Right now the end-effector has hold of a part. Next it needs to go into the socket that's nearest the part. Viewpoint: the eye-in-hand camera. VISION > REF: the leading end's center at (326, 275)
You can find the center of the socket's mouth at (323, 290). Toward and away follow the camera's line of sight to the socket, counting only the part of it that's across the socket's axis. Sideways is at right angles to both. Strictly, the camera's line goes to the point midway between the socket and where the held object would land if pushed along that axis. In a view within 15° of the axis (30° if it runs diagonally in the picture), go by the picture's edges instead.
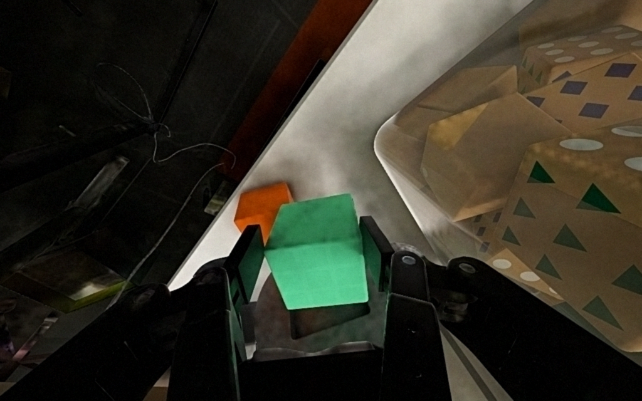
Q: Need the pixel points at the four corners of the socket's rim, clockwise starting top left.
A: (287, 274), (347, 253), (372, 312), (290, 341)

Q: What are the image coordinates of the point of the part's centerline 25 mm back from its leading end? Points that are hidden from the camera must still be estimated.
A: (320, 253)

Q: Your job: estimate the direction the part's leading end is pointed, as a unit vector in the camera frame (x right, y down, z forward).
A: [0.21, 0.85, 0.48]

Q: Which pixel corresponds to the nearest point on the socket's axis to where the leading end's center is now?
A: (318, 279)

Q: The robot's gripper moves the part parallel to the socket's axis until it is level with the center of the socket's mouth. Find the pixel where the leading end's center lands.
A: (331, 286)

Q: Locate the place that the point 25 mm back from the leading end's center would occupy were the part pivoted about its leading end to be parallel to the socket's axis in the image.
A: (318, 256)

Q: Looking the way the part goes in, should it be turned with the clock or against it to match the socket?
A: Against it

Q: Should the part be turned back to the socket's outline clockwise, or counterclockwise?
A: counterclockwise

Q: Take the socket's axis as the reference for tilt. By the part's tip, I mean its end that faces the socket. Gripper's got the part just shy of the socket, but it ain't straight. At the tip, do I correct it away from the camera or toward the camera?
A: Away

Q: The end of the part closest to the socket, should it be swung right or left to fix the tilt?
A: It should be swung right.

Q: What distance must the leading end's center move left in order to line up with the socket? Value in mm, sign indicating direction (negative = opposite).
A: 7.9

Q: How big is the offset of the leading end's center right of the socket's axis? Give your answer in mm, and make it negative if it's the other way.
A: 7.9
